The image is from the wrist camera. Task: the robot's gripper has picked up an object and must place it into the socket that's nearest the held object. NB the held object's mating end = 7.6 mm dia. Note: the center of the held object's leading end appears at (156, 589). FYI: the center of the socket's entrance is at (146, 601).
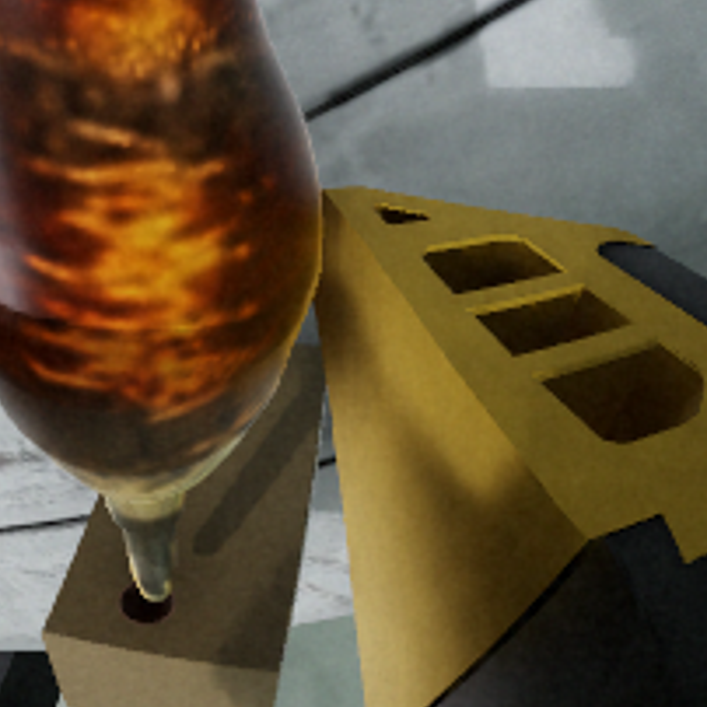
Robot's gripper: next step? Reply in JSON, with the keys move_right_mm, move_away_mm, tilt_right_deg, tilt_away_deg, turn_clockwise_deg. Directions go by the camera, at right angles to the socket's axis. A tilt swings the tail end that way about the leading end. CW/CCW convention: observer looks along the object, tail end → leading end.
{"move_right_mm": -1.9, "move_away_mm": 0.0, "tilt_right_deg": 1, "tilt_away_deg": 3, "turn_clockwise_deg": 0}
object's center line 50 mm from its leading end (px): (133, 424)
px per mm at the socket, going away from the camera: 4.6
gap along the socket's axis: 4.6 mm
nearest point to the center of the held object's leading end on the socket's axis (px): (145, 590)
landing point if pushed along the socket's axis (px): (157, 600)
